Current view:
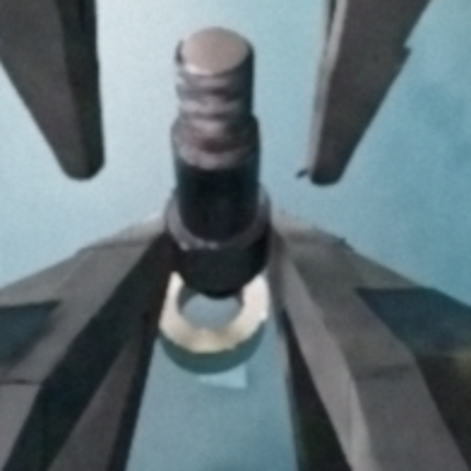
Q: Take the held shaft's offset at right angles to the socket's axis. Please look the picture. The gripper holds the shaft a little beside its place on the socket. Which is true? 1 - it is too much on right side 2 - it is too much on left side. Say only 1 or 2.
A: 1
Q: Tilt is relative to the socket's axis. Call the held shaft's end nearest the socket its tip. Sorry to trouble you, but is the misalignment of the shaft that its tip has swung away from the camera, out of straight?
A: Yes
